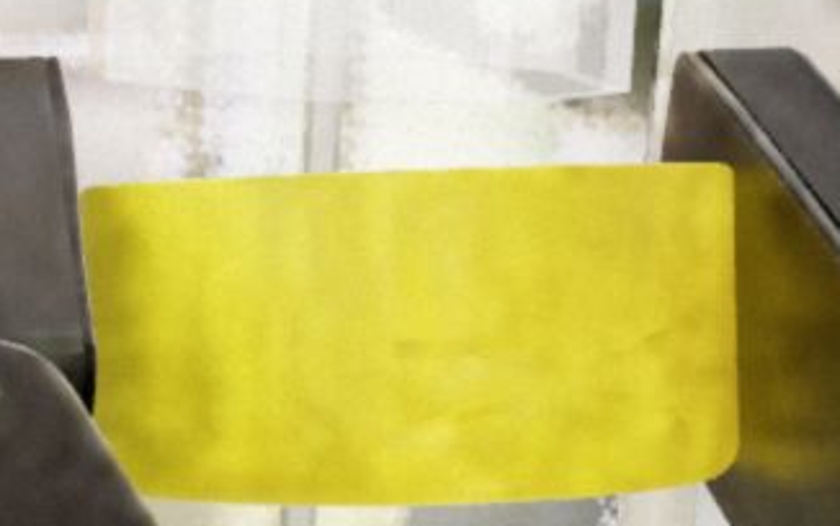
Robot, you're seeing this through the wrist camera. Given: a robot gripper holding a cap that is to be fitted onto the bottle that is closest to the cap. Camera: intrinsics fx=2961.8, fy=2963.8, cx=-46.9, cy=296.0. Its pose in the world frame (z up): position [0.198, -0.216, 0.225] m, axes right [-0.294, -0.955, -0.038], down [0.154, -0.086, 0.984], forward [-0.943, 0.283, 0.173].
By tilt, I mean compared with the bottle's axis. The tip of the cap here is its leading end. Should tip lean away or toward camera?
toward
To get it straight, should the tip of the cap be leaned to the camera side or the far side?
Lean it 8° to the camera side.
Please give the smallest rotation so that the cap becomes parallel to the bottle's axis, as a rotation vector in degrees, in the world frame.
[-7, -7, 0]
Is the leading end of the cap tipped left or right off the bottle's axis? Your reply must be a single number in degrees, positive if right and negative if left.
-5
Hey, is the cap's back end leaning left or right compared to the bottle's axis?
Right
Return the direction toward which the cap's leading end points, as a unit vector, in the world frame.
[-0.13, 0.11, -0.98]
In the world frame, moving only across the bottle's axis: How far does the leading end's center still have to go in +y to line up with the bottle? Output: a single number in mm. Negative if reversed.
2.9
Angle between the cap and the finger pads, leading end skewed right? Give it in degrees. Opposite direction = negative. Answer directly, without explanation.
-1
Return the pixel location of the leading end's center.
(400, 176)
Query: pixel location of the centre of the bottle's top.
(350, 78)
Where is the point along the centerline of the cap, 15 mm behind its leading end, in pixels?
(409, 457)
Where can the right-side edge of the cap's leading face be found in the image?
(733, 164)
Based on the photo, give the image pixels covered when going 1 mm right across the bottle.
19.0
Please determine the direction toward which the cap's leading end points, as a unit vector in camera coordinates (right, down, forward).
[-0.03, -1.00, -0.02]
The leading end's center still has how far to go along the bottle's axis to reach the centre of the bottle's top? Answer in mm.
5.1 mm
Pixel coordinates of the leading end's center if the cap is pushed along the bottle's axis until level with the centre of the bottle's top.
(406, 81)
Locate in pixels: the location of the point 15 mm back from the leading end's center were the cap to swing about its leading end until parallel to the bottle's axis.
(383, 450)
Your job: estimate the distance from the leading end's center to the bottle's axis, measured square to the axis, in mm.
3.0 mm
